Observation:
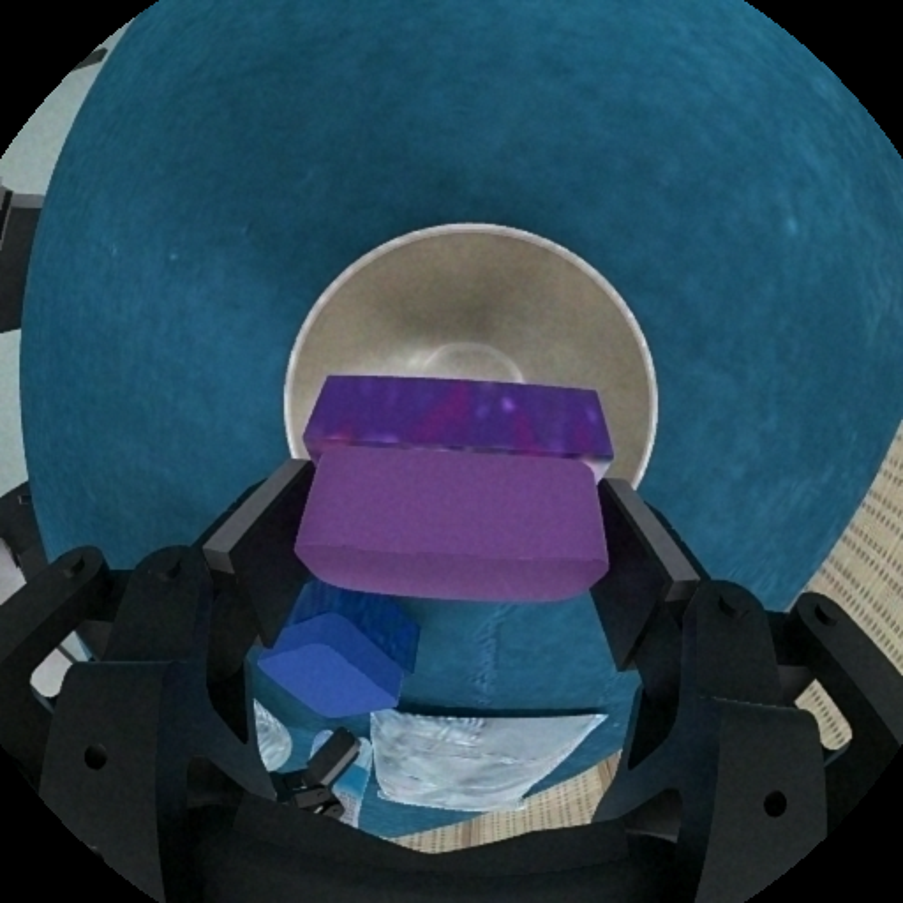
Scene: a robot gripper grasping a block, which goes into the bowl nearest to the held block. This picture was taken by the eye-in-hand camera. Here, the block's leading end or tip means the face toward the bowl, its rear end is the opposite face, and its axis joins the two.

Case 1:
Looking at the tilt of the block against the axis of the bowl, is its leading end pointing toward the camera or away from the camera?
toward
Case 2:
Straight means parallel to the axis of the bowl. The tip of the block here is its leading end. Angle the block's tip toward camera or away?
away
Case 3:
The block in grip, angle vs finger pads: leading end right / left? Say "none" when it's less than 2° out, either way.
none
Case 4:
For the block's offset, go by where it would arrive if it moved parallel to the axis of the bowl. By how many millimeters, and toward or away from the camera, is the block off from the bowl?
5 mm toward the camera.
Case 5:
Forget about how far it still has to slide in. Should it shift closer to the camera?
No
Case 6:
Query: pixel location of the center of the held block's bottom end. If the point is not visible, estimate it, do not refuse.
x=459, y=426
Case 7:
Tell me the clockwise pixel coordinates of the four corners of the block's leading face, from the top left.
x=325, y=374, x=598, y=390, x=564, y=469, x=350, y=457
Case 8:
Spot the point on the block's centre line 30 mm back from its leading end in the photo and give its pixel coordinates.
x=453, y=539
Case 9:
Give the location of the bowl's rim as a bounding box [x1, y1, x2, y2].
[290, 230, 650, 581]
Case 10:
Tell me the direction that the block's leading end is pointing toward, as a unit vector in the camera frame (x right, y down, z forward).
[0.06, -0.79, 0.61]
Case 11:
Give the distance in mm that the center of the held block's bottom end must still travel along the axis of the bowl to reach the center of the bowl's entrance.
16 mm
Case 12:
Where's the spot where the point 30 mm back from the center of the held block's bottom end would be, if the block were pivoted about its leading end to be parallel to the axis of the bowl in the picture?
x=453, y=478
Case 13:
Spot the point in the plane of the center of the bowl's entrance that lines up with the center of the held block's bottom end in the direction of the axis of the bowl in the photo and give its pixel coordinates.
x=461, y=411
